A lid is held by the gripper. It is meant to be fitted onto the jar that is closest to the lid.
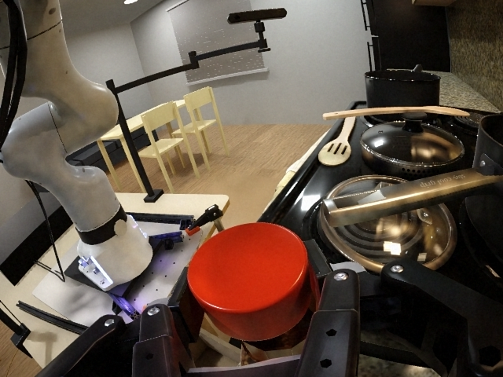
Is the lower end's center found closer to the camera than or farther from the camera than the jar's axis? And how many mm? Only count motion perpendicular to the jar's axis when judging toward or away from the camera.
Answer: Farther, 5 mm
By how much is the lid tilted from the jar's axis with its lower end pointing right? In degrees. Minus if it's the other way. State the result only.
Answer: +1
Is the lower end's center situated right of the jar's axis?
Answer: No
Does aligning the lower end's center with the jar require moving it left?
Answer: No
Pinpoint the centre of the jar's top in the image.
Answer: [275, 310]
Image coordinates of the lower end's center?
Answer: [257, 295]
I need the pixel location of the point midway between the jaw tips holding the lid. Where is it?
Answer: [252, 268]
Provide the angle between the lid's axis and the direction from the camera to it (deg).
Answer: 36°
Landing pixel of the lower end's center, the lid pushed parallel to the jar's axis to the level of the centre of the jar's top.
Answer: [261, 306]
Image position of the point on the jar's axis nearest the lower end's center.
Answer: [272, 299]
